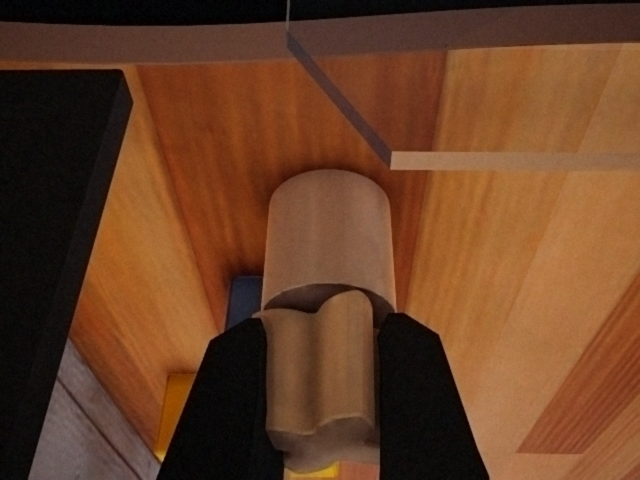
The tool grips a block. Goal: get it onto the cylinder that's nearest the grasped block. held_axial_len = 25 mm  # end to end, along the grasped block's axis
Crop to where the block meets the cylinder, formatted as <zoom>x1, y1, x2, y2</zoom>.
<zoom>250, 210, 520, 480</zoom>
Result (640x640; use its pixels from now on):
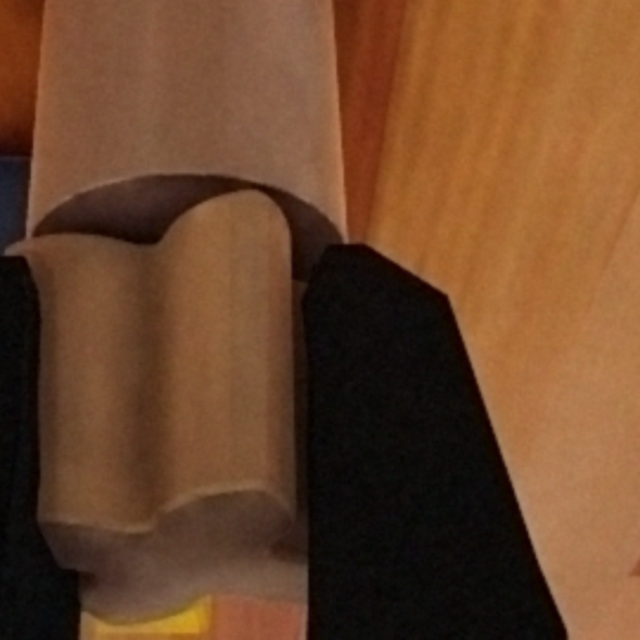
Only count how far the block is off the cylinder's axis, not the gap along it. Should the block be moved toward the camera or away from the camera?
away from the camera
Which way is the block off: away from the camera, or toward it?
toward
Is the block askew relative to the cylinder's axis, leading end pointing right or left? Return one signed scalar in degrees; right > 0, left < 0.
+1
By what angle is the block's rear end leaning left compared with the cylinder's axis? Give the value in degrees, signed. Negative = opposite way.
+1
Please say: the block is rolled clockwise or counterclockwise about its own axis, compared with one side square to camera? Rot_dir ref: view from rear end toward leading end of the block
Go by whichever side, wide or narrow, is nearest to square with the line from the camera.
Counterclockwise
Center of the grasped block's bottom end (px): (185, 282)
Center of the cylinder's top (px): (186, 262)
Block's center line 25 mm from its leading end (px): (178, 563)
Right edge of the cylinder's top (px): (348, 264)
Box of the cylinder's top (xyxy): [26, 175, 348, 335]
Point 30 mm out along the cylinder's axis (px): (182, 601)
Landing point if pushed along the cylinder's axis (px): (185, 257)
